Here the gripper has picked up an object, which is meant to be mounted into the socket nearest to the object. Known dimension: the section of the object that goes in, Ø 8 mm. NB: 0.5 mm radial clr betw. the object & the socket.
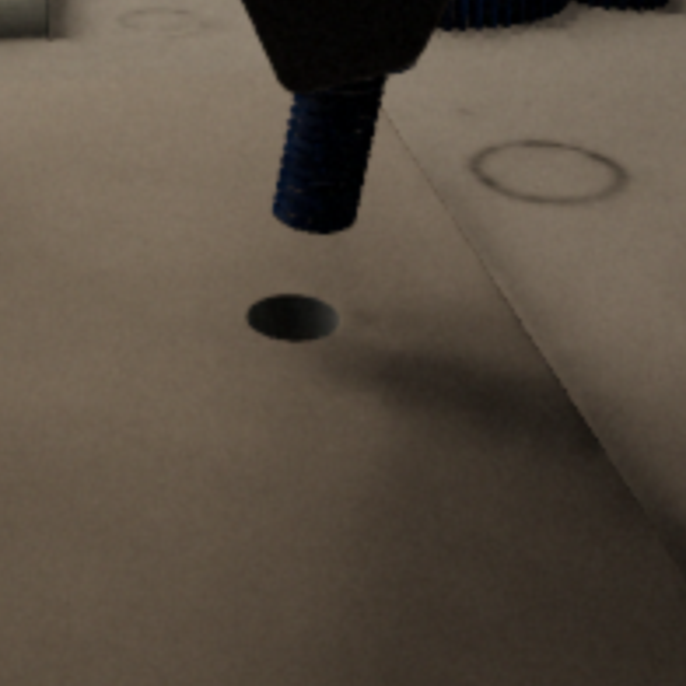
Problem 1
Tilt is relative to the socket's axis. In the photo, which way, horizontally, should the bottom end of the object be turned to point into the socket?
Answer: Right

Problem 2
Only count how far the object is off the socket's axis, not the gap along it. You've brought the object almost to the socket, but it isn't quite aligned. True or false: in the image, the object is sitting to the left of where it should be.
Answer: False

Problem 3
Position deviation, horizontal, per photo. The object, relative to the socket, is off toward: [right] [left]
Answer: Right

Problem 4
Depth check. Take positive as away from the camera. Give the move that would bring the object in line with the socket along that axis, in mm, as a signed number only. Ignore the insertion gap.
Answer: +2

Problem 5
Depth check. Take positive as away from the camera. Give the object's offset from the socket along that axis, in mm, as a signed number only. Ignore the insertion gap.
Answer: -2
